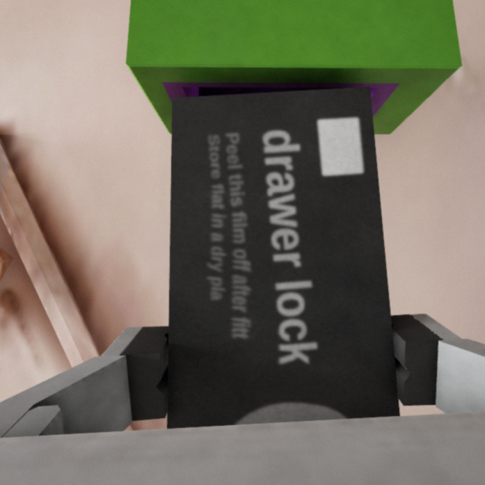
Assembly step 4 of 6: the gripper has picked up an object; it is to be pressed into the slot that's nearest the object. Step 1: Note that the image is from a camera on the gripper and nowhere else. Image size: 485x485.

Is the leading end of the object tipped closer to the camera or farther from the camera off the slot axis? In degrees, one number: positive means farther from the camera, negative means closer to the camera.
-9
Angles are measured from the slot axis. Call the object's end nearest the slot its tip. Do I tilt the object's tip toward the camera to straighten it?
No.
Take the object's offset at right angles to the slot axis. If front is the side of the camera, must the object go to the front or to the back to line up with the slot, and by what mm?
To the back, 12 mm.
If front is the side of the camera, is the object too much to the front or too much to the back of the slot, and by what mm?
Too much to the front, 12 mm.
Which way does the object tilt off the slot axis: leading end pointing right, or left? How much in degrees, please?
Left, 2 degrees
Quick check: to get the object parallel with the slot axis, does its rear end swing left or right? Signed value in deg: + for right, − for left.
-2
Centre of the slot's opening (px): (277,109)
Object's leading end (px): (269,105)
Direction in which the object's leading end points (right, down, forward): [-0.04, -1.00, 0.02]
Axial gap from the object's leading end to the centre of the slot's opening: 6 mm
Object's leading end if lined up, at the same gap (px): (277,124)
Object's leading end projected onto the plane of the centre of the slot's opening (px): (269,88)
